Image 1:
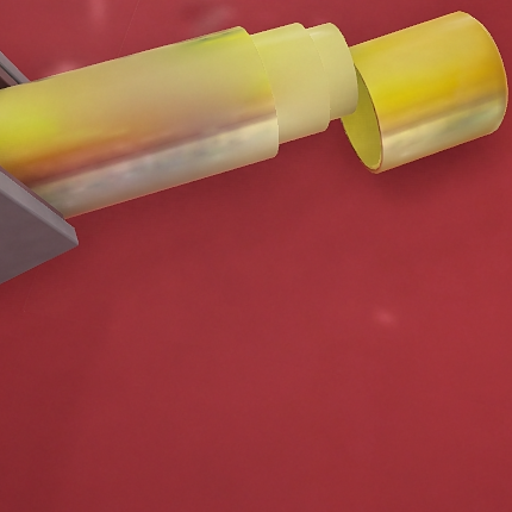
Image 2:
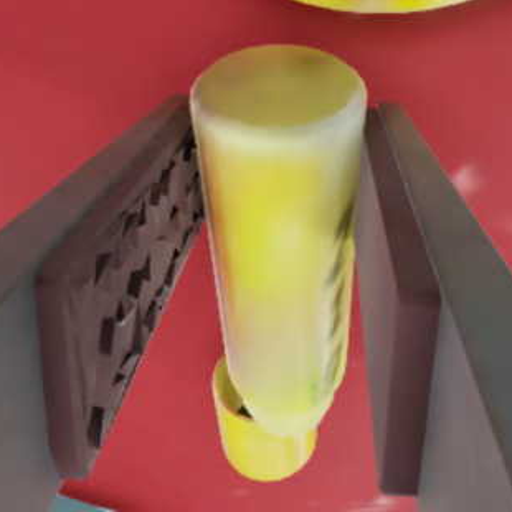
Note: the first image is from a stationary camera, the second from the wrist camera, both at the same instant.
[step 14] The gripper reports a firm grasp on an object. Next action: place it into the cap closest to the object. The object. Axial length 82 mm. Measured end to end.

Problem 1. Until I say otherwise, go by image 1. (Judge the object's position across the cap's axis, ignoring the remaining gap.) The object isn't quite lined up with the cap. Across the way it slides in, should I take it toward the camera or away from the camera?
away
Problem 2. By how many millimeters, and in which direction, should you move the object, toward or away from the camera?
2.0 mm away from the camera
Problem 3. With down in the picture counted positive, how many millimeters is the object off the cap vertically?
-8.7 mm
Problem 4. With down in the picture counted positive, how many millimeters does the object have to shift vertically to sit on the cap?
8.7 mm
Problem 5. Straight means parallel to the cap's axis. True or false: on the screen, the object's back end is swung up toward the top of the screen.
True
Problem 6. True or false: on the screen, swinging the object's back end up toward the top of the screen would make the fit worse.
True
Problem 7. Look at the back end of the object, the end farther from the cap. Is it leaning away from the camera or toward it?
Toward it
